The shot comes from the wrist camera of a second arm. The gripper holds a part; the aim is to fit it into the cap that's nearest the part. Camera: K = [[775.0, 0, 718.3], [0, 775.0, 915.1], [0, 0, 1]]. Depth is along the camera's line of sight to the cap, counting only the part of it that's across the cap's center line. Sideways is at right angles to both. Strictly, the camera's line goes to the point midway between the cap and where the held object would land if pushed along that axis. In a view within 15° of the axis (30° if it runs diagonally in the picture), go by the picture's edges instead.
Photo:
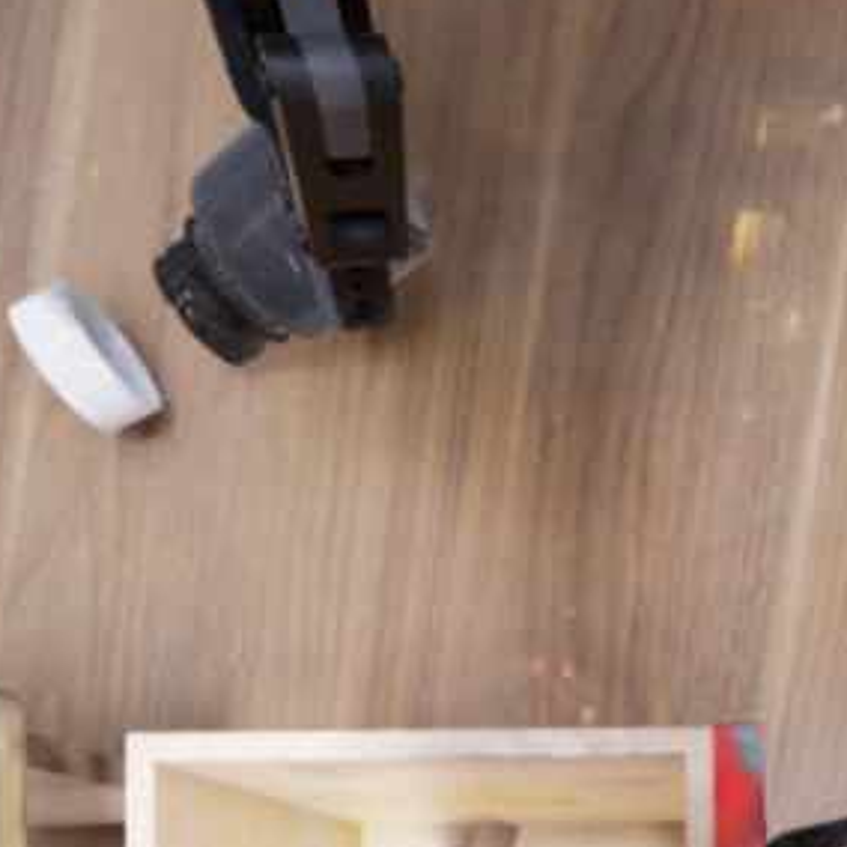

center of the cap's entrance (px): (114,347)
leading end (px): (202,314)
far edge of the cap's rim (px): (126,342)
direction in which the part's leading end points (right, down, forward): [-0.89, 0.35, 0.31]
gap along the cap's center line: 29.6 mm
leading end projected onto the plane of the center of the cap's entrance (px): (122,353)
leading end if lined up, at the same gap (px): (195,307)
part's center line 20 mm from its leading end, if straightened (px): (255,287)
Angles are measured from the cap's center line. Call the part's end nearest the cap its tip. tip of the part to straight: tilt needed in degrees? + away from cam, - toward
-16°
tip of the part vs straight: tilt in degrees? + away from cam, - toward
+16°
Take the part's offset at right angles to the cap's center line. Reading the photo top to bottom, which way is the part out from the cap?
Toward the bottom
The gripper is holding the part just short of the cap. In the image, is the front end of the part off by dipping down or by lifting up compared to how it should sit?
down
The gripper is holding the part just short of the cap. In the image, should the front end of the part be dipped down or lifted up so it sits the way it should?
up
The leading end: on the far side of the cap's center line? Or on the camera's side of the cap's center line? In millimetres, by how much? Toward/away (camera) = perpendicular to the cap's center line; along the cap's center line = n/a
Hard to tell from this view: somewhere between 5.0 mm to the camera's side and 10.0 mm to the far side. A closer look or another angle would help.
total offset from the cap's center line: 4.5 mm
